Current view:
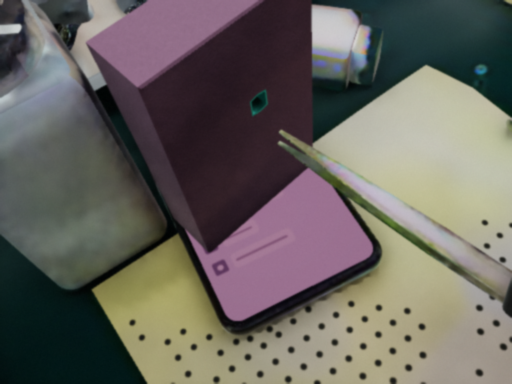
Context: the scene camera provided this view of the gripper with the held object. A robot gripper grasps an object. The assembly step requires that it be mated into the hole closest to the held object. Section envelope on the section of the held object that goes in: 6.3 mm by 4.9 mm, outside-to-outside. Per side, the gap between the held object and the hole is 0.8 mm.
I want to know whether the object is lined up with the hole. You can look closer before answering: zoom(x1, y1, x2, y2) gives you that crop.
zoom(240, 70, 380, 210)
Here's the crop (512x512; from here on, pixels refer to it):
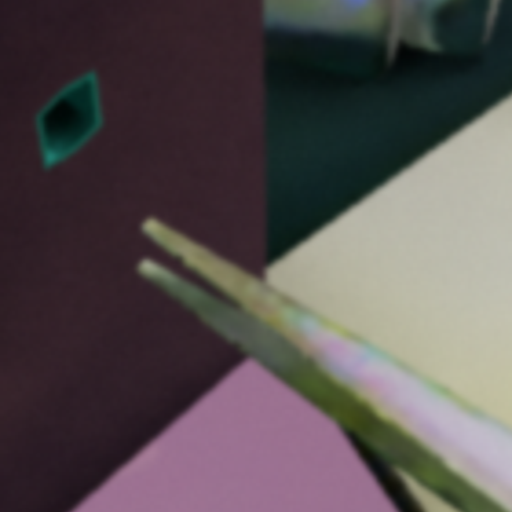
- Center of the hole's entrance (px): [69, 120]
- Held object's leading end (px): [143, 243]
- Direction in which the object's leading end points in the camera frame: [-0.74, -0.54, 0.39]
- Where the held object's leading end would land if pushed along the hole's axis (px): [54, 174]
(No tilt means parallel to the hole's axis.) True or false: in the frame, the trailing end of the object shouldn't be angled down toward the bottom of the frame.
False
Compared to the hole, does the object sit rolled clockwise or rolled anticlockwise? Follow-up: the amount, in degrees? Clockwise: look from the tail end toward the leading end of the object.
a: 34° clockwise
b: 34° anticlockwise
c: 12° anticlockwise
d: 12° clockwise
d
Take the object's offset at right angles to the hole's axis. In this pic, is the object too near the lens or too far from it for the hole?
Too far
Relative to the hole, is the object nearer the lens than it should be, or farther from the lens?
Farther
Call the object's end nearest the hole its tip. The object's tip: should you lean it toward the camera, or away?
away
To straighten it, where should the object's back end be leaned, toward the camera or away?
It should be leaned toward the camera.
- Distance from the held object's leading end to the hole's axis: 6 mm
